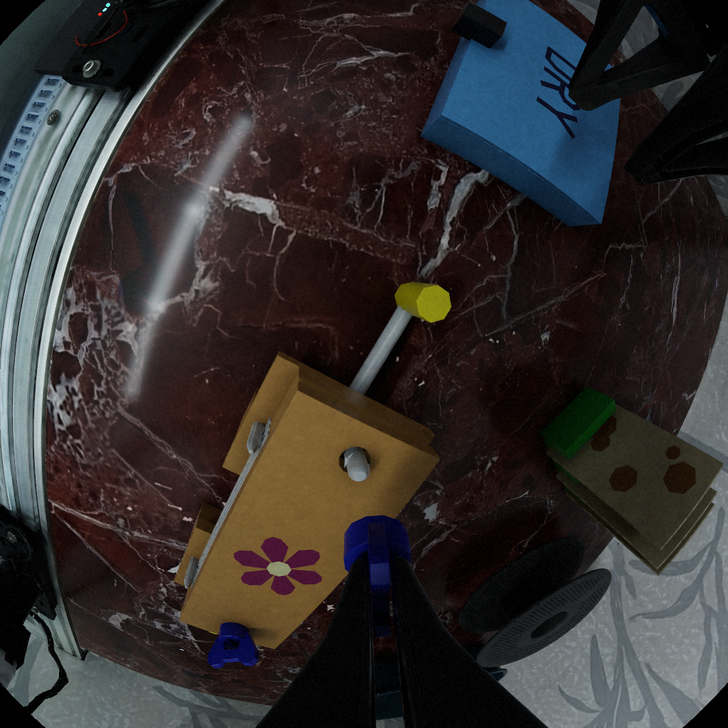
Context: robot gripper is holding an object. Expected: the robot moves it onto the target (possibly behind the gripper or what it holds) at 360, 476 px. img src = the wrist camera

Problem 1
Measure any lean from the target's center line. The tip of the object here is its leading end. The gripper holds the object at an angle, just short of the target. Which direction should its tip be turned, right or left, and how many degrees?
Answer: Left, 8 degrees
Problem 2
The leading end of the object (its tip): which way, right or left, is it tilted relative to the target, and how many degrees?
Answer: Right, 8°
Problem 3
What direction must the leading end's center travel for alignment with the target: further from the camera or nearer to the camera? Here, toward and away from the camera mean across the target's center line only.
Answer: nearer
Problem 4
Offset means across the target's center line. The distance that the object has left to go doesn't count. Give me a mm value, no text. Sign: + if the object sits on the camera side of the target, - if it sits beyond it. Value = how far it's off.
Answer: -3.7
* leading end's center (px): [375, 536]
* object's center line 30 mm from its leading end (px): [381, 608]
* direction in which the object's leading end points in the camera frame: [-0.02, -0.28, 0.96]
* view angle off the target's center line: 36 degrees
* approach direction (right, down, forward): [-0.17, -0.27, 0.95]
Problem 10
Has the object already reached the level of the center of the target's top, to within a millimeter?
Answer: no
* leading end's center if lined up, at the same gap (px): [376, 528]
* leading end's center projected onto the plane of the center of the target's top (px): [360, 483]
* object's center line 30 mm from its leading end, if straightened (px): [397, 606]
